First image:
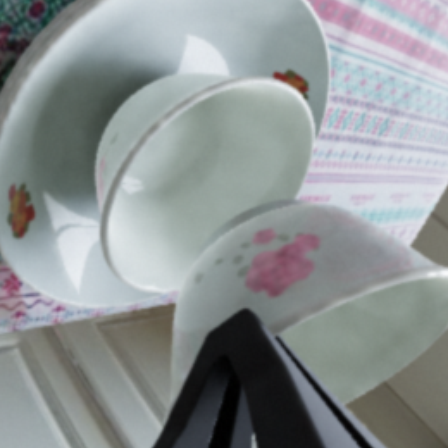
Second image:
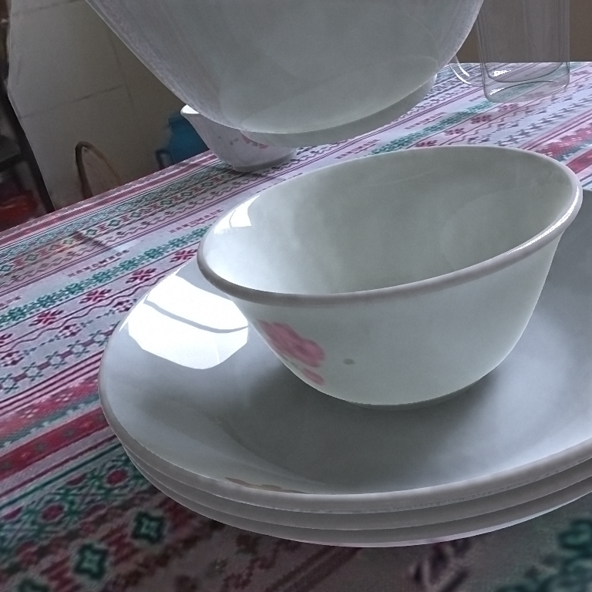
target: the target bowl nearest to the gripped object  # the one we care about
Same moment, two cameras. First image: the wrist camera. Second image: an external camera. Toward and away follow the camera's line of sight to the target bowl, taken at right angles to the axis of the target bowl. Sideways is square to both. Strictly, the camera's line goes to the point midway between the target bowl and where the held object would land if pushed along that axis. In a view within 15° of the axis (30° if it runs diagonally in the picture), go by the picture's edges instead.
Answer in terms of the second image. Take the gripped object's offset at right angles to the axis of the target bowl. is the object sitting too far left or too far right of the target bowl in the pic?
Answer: too far left
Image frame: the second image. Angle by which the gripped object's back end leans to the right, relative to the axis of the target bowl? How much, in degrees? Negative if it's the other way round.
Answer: -2
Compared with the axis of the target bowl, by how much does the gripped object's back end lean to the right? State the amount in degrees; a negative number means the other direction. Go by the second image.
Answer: -2
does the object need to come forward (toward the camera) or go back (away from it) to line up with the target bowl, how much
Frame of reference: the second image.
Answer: back, 3.6 mm
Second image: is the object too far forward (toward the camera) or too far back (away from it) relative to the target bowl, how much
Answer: too far forward, 3.6 mm
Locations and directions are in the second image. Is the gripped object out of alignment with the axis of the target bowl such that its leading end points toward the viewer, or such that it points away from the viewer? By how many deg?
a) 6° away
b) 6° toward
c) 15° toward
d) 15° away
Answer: d
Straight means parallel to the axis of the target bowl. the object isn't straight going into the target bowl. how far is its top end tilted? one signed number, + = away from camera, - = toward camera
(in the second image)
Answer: -15°
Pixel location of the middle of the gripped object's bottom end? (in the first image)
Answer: [261, 249]
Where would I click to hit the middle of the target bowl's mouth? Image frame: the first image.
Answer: [219, 196]
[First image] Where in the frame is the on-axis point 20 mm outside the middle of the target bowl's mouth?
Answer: [248, 224]
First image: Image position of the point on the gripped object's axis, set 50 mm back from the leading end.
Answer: [320, 365]
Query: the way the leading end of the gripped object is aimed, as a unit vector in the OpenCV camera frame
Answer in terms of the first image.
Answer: [-0.37, -0.72, 0.58]
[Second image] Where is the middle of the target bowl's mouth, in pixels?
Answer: [379, 206]
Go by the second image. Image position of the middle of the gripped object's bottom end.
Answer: [333, 89]
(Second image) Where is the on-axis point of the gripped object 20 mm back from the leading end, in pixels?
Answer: [314, 13]
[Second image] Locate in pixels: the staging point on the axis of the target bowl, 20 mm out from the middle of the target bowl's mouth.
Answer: [366, 139]
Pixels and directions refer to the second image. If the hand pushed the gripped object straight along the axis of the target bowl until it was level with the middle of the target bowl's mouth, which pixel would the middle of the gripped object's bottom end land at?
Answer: [358, 215]
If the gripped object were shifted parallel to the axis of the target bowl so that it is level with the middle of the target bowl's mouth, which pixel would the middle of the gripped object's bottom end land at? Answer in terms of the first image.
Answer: [207, 195]
